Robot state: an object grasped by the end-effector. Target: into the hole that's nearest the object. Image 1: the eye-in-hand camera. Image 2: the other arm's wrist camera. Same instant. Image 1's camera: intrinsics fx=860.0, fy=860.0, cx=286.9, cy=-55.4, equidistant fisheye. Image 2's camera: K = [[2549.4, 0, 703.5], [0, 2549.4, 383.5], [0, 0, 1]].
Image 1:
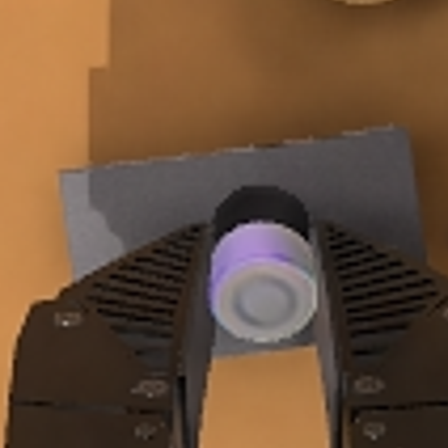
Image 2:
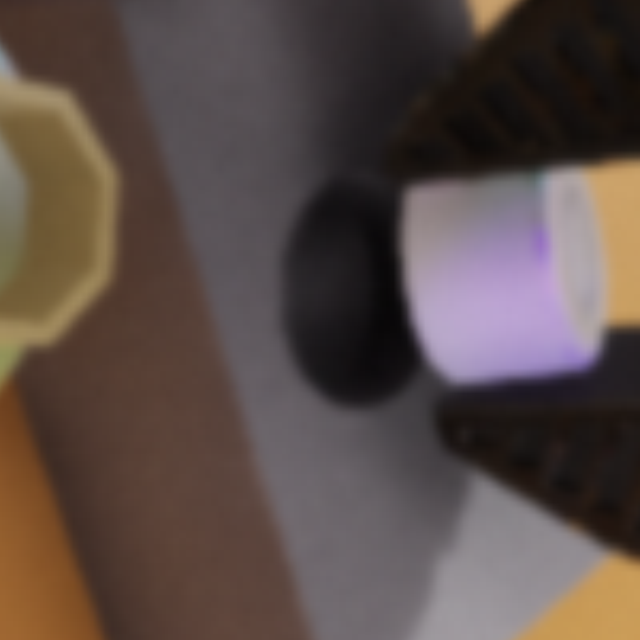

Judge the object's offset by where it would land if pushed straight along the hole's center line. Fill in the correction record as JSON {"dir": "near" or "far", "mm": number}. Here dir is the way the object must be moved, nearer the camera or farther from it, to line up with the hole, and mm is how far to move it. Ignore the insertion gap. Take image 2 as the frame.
{"dir": "near", "mm": 5.6}
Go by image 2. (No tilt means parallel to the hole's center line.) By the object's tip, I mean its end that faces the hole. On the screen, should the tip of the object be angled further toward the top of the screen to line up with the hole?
Yes
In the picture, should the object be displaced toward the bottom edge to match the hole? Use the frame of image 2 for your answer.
Yes
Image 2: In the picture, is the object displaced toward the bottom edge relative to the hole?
No
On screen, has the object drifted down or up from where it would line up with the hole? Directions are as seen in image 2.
Up
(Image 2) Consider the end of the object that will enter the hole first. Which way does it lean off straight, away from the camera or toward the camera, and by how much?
Toward the camera, 22°
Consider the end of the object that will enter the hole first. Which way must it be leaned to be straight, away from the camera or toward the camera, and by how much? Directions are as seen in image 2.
Away from the camera, 22°
